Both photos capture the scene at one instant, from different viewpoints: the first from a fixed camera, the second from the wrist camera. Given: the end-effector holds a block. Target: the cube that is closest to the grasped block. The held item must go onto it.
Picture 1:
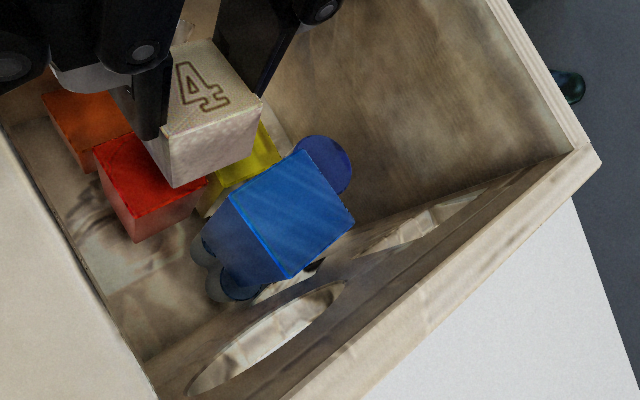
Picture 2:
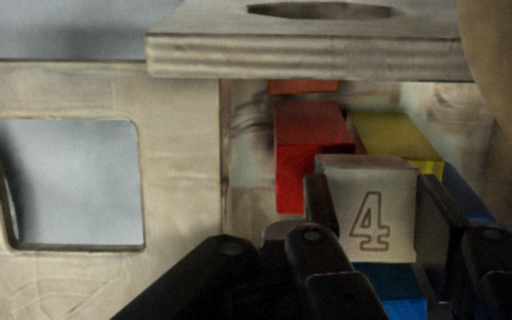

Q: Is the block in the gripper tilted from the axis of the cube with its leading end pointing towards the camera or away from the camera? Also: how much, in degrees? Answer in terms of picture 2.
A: Away, 13 degrees
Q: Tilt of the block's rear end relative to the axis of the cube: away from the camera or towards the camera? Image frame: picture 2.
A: Towards
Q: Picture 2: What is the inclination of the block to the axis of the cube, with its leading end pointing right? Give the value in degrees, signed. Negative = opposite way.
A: -4
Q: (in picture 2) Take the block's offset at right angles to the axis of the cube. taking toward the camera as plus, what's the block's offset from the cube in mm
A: -4.1 mm
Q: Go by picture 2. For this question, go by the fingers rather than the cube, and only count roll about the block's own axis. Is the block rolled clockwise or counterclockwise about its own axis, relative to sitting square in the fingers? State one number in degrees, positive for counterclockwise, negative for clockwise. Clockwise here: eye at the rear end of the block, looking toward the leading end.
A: -1
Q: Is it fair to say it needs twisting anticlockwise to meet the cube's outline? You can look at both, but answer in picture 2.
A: Yes
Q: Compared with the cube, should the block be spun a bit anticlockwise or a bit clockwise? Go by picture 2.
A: anticlockwise
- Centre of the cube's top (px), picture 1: [153, 165]
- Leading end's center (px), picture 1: [192, 139]
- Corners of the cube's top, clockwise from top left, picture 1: [89, 146], [170, 116], [210, 183], [134, 220]
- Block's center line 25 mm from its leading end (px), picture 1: [192, 88]
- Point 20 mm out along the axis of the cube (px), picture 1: [155, 143]
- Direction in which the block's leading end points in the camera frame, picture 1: [-0.29, 0.45, 0.84]
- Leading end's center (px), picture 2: [355, 195]
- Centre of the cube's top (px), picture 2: [315, 180]
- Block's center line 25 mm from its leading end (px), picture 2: [368, 213]
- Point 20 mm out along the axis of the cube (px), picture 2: [320, 204]
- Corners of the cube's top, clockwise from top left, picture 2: [276, 144], [356, 143], [352, 214], [276, 215]
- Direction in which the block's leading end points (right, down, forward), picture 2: [0.02, -0.15, 0.99]
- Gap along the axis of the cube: 12.2 mm
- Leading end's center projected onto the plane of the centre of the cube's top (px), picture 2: [350, 181]
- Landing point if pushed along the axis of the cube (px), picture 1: [188, 152]
